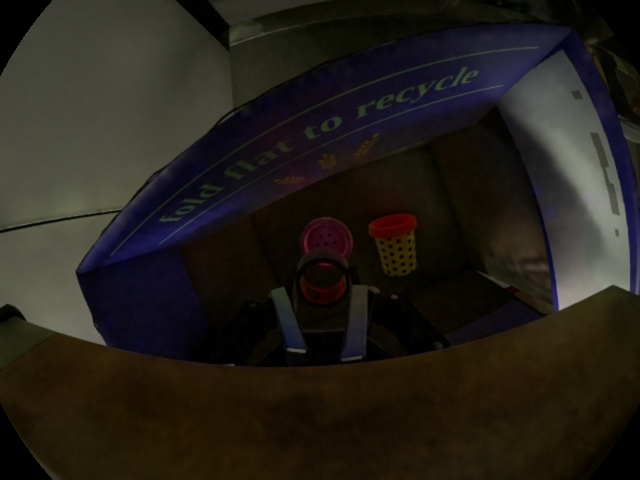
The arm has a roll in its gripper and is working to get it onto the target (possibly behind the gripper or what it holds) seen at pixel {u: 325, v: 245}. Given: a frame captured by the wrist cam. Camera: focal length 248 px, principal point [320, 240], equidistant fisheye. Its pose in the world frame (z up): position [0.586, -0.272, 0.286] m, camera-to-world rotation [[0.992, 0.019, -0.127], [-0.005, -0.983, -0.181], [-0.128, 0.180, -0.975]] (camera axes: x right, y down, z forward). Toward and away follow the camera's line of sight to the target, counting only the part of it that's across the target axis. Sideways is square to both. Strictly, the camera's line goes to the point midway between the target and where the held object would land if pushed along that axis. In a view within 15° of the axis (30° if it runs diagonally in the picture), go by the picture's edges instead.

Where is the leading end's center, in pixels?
[323, 271]
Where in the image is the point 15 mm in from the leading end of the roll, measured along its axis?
[323, 278]
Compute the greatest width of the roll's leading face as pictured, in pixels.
51
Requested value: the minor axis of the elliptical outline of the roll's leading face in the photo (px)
46
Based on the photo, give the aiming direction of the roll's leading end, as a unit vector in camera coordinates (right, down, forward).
[0.01, -0.29, 0.96]
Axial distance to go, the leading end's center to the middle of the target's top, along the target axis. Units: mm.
Can't tell exactly from nearly end-on: about 5 to 29 mm. A look from the side would settle it.
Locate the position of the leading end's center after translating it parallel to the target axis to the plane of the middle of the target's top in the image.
[325, 266]
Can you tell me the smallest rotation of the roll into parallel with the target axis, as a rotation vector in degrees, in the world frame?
[-7, -7, 0]
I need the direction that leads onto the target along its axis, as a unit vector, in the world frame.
[0.00, 0.00, -1.00]
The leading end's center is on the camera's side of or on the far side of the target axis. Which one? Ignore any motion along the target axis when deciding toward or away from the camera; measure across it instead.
far side
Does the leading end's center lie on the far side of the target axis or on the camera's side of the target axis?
far side
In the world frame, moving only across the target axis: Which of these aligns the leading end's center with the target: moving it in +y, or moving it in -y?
+y
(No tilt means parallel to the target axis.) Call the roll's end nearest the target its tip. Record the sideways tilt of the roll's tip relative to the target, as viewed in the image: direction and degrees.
Left, 9°
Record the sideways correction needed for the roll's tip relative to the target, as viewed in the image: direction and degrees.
Right, 9°
